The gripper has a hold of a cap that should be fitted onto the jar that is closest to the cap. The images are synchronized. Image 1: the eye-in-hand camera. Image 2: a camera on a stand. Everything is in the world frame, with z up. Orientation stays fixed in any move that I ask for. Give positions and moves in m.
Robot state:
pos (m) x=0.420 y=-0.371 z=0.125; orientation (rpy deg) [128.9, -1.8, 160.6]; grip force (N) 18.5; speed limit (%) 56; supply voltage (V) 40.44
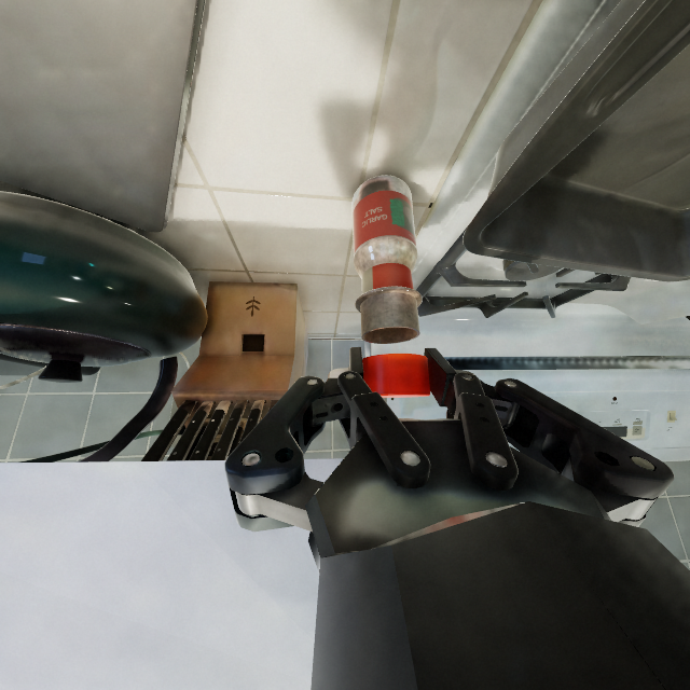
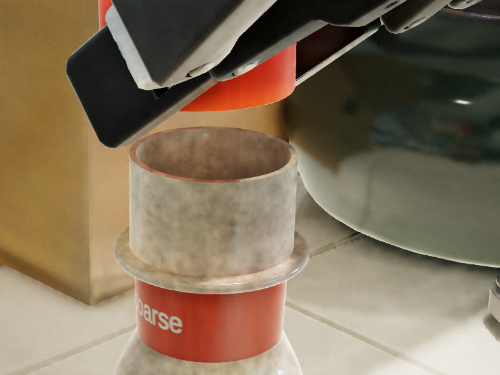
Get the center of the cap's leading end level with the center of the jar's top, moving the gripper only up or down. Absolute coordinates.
x=0.420 y=-0.371 z=0.110
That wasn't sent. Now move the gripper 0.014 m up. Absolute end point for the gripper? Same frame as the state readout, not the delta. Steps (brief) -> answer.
Now at x=0.420 y=-0.371 z=0.125
Move by x=0.000 y=0.000 z=0.014
x: 0.420 + 0.000 = 0.420
y: -0.371 + 0.000 = -0.371
z: 0.125 + 0.014 = 0.139
=> x=0.420 y=-0.371 z=0.139
